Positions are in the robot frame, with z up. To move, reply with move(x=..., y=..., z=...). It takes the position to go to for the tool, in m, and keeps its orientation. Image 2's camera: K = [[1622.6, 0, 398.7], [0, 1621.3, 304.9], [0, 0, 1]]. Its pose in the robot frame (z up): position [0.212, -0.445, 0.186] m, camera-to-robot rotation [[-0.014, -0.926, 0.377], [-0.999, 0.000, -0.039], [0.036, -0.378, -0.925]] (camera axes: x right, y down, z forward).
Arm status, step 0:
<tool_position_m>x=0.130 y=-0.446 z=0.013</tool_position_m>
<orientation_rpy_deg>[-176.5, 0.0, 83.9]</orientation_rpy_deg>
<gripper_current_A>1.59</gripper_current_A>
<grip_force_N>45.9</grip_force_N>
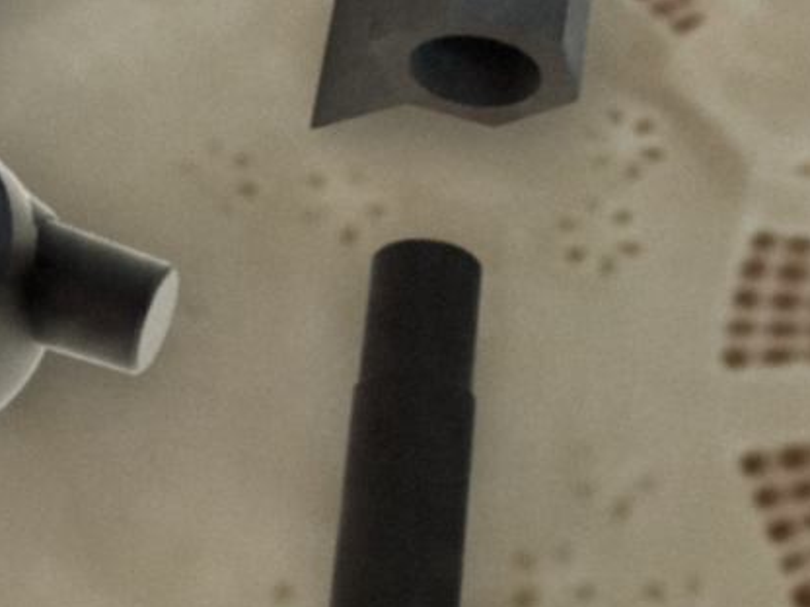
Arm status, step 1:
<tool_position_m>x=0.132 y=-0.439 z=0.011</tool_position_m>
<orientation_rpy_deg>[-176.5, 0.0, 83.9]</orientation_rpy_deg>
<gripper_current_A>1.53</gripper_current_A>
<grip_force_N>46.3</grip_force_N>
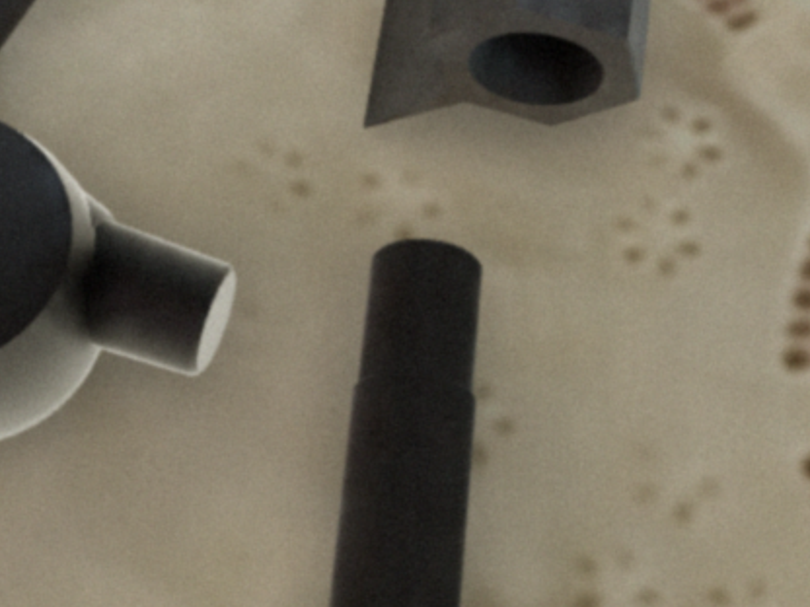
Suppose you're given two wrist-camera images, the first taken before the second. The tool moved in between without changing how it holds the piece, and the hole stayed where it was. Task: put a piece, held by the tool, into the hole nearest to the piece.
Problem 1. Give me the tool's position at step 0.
x=0.130 y=-0.446 z=0.013
